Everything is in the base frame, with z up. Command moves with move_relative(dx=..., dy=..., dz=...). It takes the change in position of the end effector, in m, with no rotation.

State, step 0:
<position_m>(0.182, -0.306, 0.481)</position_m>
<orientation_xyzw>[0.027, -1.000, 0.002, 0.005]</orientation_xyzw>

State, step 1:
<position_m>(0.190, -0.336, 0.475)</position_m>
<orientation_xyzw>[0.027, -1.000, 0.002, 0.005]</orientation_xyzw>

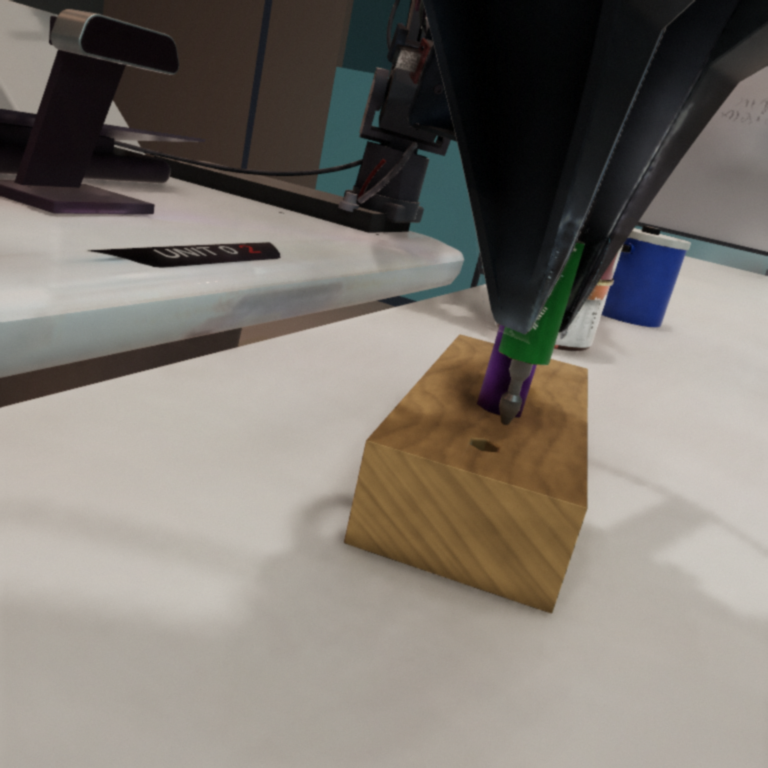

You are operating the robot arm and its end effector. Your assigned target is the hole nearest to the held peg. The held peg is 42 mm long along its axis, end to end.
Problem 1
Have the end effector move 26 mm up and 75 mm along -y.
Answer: move_relative(dx=0.000, dy=-0.075, dz=0.026)
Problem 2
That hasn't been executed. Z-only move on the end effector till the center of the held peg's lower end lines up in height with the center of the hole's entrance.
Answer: move_relative(dx=0.000, dy=0.000, dz=-0.003)
